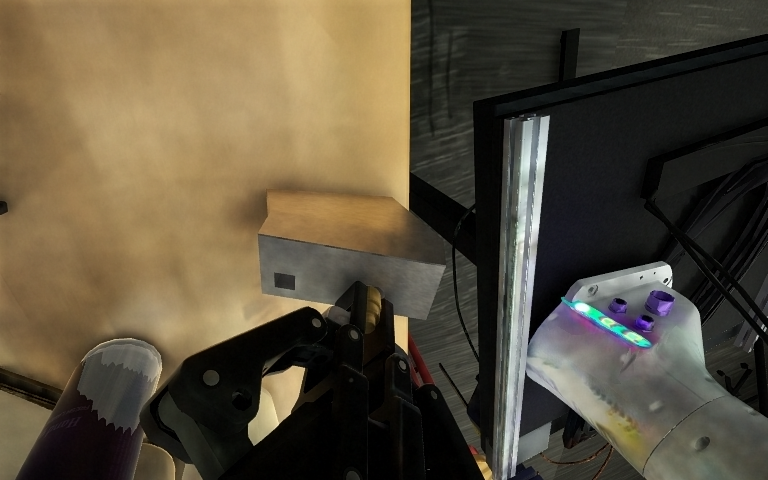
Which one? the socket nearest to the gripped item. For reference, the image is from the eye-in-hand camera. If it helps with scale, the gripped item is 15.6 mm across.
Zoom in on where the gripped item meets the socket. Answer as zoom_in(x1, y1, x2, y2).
zoom_in(300, 270, 400, 370)
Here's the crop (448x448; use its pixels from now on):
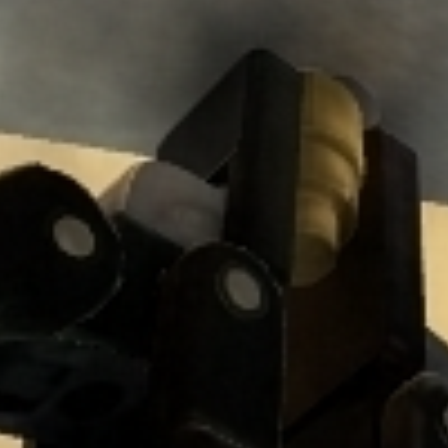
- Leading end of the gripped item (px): (297, 119)
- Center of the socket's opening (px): (314, 114)
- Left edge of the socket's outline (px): (248, 105)
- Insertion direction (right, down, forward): [0.07, -0.60, 0.79]
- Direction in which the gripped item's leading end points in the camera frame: [-0.05, -0.48, 0.88]
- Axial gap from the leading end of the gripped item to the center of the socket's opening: 2 mm
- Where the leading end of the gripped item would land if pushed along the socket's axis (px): (299, 108)
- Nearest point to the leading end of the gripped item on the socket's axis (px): (312, 125)
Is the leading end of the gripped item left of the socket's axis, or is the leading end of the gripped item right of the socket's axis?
Left
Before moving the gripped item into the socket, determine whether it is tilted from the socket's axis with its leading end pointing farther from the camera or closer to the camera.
Farther
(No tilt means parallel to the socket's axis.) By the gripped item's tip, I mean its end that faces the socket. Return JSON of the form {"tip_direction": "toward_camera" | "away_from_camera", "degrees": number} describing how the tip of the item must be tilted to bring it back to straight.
{"tip_direction": "toward_camera", "degrees": 9.3}
